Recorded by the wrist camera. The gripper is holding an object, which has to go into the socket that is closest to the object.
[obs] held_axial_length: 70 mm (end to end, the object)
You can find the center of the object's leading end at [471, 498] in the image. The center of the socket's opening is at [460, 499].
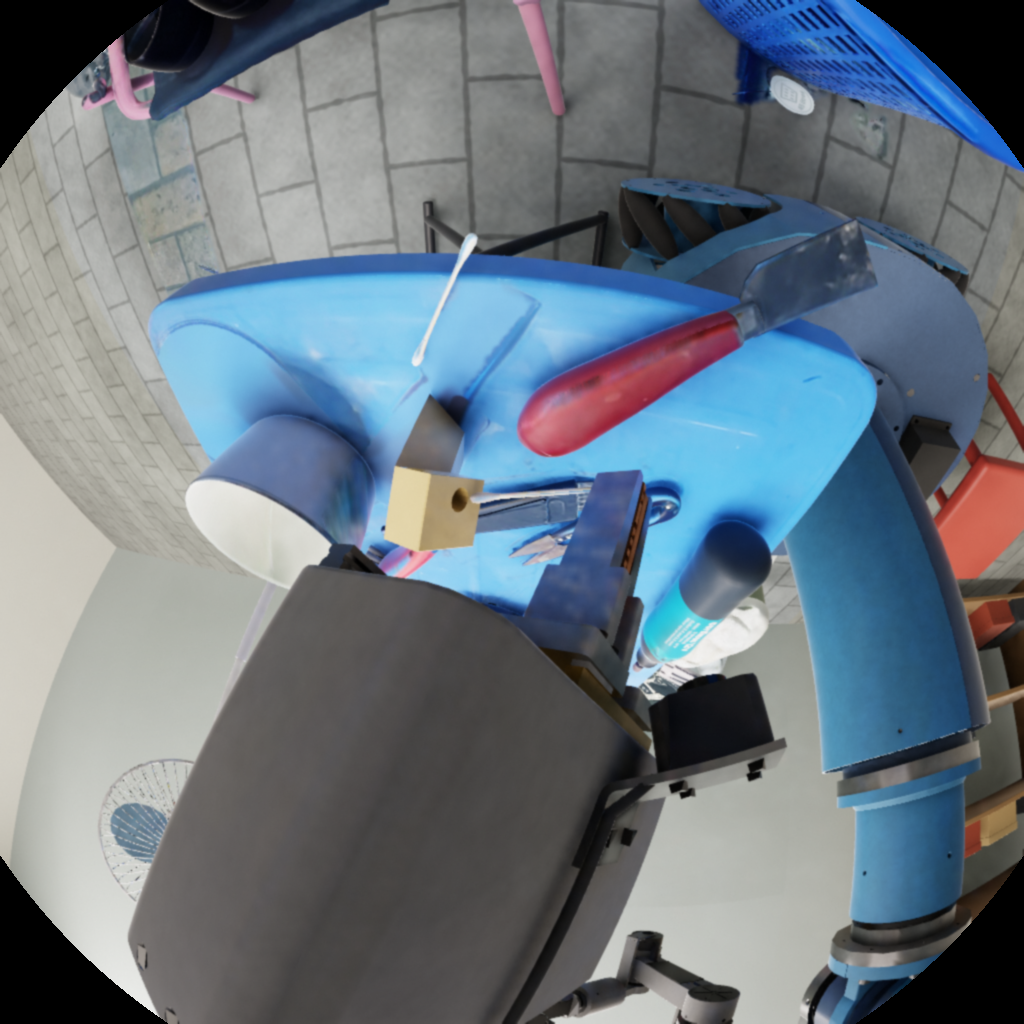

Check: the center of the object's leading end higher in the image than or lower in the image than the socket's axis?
Higher

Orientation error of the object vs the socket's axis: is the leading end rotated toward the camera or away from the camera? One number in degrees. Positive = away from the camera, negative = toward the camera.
4

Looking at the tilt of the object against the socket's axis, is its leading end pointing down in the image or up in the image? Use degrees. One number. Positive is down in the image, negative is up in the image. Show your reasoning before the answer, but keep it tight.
Leading end at [471, 498]
50 mm back along its center line: [581, 489]
If it were straight, that would be at [580, 525]
The difference has a component of 34.9 px up in the image
At about 2.78 px/mm, that's 34.9 / 2.78 = 12.6 mm
Its tail end leans asin(12.6 / 50) = 15° that way, so its leading end points down in the image
Final answer: 15

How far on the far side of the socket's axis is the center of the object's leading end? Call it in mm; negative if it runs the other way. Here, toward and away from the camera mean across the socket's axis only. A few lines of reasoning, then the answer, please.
Leading end at [471, 498], socket at [460, 499]
Gap along the axis ≈ 0.3 mm
Pushed straight in, it lands at [470, 498]
Its miss has a component of 10.1 px away from the camera
Scale that way ≈ 1.46 px/mm
Offset = 10.1 / 1.46 = 6.9 mm
Final answer: 6.9

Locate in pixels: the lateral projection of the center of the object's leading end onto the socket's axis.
[460, 500]

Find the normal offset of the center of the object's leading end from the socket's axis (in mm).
7.1 mm
